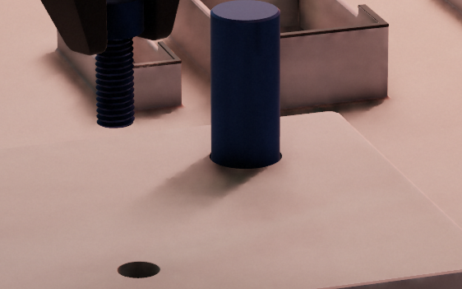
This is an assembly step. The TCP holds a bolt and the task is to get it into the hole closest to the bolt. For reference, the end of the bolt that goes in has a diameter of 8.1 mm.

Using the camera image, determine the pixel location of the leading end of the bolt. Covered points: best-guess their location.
(115, 122)
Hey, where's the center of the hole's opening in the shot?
(138, 269)
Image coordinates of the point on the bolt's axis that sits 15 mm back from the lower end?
(114, 55)
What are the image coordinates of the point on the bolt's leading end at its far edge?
(115, 116)
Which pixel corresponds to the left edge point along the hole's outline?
(117, 269)
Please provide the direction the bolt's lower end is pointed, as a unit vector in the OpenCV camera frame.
[0.00, 0.93, 0.36]
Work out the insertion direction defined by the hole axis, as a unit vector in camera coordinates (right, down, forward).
[0.00, 0.93, 0.36]
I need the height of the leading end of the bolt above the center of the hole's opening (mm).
32
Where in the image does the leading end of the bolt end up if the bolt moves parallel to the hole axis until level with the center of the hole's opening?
(118, 263)
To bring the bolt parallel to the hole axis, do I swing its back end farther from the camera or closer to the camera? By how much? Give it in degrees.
0°
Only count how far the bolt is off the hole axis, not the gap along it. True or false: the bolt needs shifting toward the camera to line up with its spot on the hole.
True
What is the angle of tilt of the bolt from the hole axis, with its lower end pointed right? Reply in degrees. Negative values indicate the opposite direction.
0
